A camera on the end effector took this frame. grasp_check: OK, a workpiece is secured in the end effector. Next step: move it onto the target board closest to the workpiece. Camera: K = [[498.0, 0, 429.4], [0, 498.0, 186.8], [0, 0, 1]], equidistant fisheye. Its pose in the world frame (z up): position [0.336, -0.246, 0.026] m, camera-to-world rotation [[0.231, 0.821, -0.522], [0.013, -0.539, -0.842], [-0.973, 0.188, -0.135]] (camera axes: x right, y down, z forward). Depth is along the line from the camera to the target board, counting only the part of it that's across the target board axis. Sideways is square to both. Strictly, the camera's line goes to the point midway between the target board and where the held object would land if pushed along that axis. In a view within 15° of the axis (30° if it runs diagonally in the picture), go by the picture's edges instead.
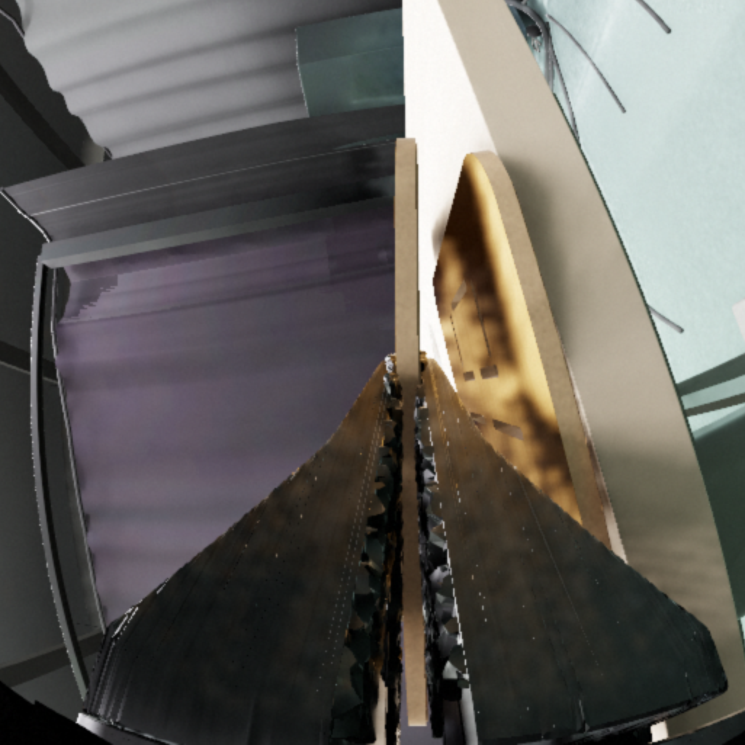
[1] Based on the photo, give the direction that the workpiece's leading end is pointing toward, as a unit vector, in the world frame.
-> [0.21, -0.01, -0.98]
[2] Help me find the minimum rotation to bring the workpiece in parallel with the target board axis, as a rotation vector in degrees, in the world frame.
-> [1, 12, 0]
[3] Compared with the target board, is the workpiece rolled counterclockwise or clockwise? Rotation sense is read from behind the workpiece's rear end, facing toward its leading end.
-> clockwise
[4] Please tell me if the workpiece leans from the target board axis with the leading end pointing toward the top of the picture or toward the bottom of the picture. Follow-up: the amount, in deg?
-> 12° down
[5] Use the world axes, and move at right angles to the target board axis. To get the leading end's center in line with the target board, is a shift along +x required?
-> yes
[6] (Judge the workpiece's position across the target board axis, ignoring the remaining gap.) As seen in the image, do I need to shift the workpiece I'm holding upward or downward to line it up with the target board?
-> downward
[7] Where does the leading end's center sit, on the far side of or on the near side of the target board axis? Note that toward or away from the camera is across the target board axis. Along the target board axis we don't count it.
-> far side
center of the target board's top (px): (499, 462)
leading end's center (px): (419, 417)
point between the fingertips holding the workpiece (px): (409, 377)
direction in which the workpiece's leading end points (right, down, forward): [1.00, -0.01, 0.03]
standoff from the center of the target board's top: 19.1 mm
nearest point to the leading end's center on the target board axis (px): (434, 479)
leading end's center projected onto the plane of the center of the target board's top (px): (478, 403)
